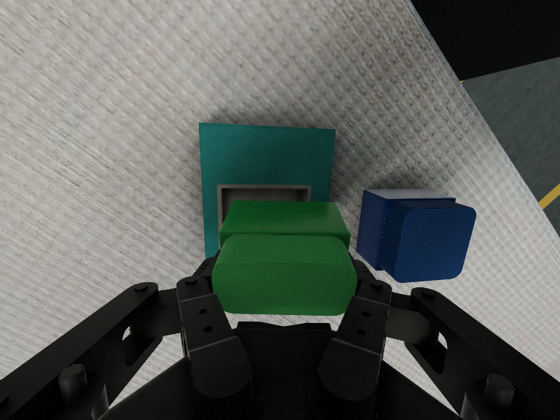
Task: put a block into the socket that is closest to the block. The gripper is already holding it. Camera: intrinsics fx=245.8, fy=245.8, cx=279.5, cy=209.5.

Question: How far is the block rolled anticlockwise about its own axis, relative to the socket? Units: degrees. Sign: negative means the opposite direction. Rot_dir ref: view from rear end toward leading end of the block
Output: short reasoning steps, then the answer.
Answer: Across its leading end, its midline runs from (236,244) to (332,246)
Matched to the socket, that would run from (236,242) to (331,248)
So it's rolled about 2° anticlockwise
Answer: 2

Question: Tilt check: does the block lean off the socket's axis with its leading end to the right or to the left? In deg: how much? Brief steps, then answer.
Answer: Leading end at (284,245)
50 mm back along its center line: (283,303)
If it were straight, that would be at (303,290)
The difference has a component of 23.5 px to the left
At about 2.13 px/mm, that's 23.5 / 2.13 = 11.0 mm
Its rear end leans asin(11.0 / 50) = 13° that way, so its leading end points to the right
Answer: Right, 13 degrees
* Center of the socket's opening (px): (264,229)
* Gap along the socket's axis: 31.5 mm
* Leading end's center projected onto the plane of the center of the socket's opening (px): (276,228)
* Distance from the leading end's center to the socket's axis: 9.4 mm
